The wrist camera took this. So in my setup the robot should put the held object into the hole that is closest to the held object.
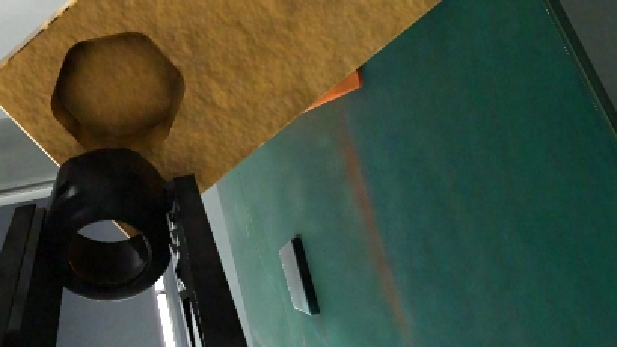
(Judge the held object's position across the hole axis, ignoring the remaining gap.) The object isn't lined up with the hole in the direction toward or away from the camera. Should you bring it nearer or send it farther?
Nearer
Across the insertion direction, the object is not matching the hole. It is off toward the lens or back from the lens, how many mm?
Back from the lens, 31.7 mm.
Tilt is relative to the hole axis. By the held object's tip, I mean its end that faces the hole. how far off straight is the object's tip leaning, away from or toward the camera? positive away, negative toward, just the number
-5°
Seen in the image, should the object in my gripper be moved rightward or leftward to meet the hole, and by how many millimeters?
Rightward, 2.4 mm
